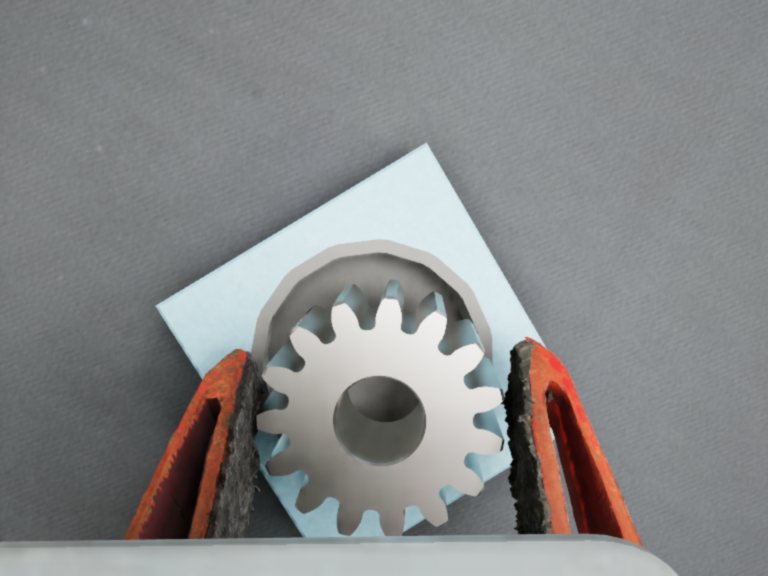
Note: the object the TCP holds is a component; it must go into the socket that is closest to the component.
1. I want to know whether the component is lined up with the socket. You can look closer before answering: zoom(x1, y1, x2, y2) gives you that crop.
zoom(130, 116, 590, 576)
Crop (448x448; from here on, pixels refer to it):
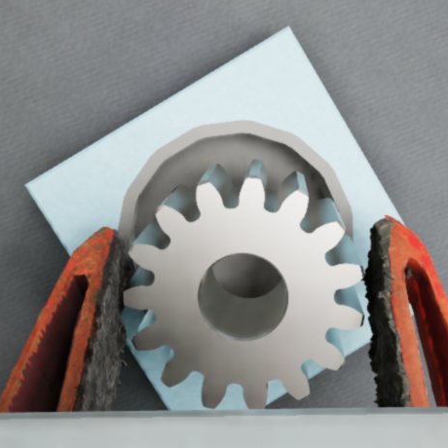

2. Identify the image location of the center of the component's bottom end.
(248, 262)

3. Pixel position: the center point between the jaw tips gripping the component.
(246, 224)

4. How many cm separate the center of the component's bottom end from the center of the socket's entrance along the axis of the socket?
Can't tell exactly when looking along the axis: about 0.10 to 1.90 cm. A look from the side would help.

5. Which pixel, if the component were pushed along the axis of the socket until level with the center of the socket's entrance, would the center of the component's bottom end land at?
(246, 256)

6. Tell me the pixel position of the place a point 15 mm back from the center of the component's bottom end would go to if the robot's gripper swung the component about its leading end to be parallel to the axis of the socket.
(254, 278)

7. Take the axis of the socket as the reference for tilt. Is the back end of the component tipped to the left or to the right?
left

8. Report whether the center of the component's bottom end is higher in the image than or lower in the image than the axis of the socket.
lower

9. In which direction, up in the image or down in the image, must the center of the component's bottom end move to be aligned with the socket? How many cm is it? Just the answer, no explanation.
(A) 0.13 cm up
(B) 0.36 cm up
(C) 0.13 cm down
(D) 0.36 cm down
B

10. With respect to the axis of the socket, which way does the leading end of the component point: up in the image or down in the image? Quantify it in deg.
2.5 degrees up

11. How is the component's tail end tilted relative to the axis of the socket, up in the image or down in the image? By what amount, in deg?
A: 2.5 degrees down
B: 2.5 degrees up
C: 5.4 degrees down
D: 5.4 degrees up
A
